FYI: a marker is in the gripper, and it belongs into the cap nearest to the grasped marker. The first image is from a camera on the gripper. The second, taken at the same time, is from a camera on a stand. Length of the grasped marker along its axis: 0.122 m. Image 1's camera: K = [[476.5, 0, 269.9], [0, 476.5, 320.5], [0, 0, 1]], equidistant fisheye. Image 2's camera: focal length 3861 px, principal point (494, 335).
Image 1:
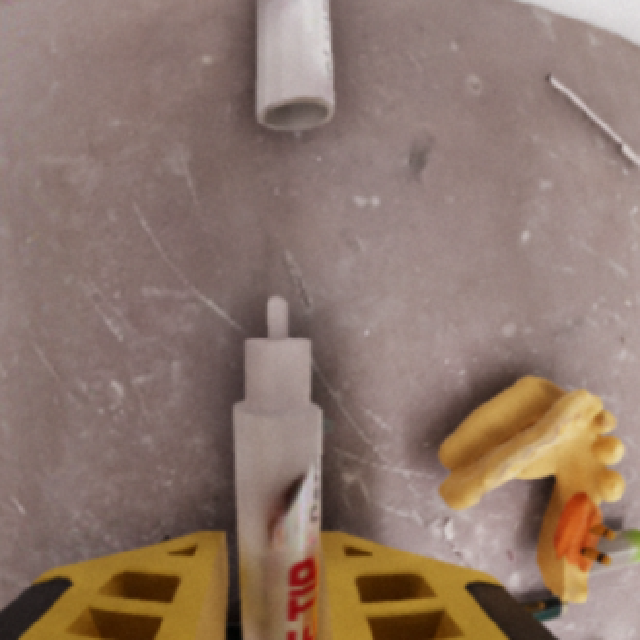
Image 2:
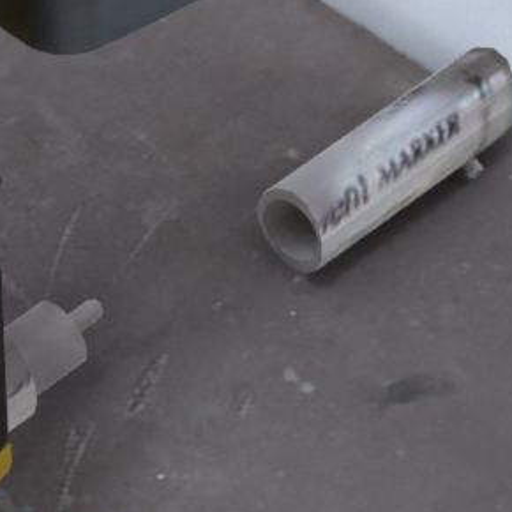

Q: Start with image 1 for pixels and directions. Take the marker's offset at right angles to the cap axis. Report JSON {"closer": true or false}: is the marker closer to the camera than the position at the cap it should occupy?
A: {"closer": true}
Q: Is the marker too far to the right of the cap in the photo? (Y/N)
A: N
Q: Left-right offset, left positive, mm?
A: 3 mm
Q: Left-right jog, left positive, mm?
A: -3 mm
